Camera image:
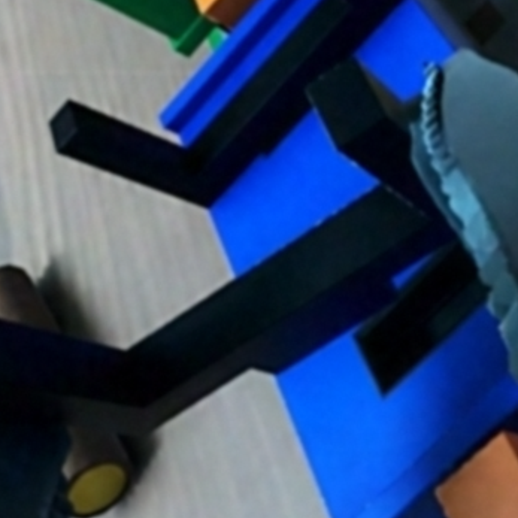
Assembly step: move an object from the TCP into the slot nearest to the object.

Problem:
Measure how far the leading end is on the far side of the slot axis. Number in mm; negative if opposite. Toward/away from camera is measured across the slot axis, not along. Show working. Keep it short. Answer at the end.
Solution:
Leading end at (333, 313), slot at (421, 313)
Gap along the axis ≈ 16.6 mm
Pushed straight in, it lands at (409, 337)
Its miss has a component of 4.0 px to the far side
Scale that way ≈ 5.41 px/mm
Offset = 4.0 / 5.41 = 0.7 mm
=> 0.7
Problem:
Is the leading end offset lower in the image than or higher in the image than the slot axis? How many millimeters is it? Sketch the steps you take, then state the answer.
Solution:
Leading end at (333, 313), slot at (421, 313)
Gap along the axis ≈ 16.6 mm
Pushed straight in, it lands at (409, 337)
Its miss has a component of 26.4 px toward the bottom of the picture
Scale that way ≈ 7.15 px/mm
Offset = 26.4 / 7.15 = 3.7 mm
=> lower, 3.7 mm
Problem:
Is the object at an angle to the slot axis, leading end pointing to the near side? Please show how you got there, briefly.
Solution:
If it were straight, the object would be seen about 44° from end-on
It's seen about 28° from end-on
Its tail end leans 44 - 28 = 16° to the near side, so its leading end points to the far side
=> no
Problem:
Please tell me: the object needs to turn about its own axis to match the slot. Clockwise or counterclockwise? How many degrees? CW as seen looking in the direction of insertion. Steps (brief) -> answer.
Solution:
Across its leading end, its midline runs from (275, 351) to (393, 275)
Matched to the slot, that would run from (278, 358) to (389, 268)
So it's rolled about 7° clockwise
=> counterclockwise, 7°
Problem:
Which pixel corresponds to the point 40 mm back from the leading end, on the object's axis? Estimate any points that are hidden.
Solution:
(163, 242)
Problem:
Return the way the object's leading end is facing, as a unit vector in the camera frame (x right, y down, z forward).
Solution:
[0.42, 0.41, 0.81]
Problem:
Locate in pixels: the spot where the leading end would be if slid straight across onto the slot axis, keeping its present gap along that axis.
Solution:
(345, 287)
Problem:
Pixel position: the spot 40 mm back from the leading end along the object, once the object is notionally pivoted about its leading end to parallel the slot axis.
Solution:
(87, 235)
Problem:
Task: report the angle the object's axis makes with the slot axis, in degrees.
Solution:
16°
